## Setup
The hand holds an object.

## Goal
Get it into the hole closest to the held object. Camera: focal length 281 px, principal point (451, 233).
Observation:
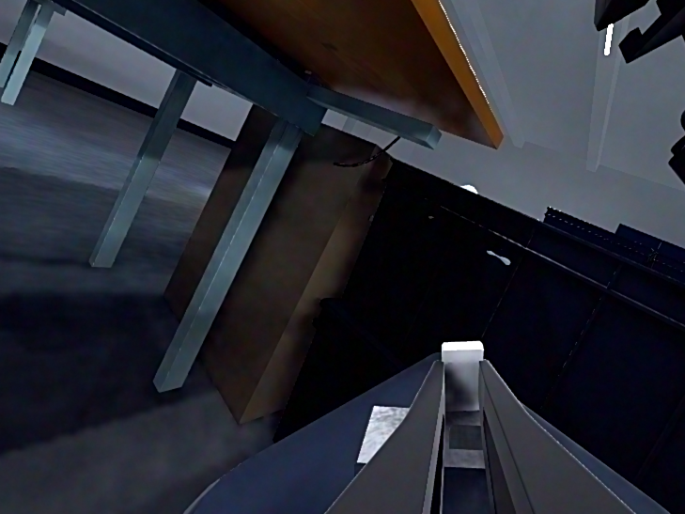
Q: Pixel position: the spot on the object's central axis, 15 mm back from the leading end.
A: (462, 374)
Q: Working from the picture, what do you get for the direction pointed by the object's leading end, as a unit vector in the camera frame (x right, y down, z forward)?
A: [0.02, 0.94, 0.34]
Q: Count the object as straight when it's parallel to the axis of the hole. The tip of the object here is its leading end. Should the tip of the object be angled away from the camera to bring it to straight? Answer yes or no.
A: no
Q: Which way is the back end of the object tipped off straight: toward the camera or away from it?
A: The back end is tipped toward the camera.
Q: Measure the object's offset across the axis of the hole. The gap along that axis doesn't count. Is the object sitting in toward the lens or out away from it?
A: out
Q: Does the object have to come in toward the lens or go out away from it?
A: in
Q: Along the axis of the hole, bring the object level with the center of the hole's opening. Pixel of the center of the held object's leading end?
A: (461, 411)
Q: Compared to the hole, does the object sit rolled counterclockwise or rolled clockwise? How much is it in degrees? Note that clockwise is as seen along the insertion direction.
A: 1° counterclockwise
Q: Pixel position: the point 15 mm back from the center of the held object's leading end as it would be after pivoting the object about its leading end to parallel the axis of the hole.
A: (466, 371)
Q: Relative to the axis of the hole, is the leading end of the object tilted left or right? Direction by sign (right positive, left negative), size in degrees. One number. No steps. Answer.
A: +4
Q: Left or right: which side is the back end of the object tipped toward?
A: Left
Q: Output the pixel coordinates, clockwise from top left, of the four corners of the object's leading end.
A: (443, 401), (480, 400), (481, 409), (443, 411)
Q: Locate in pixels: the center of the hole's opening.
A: (476, 437)
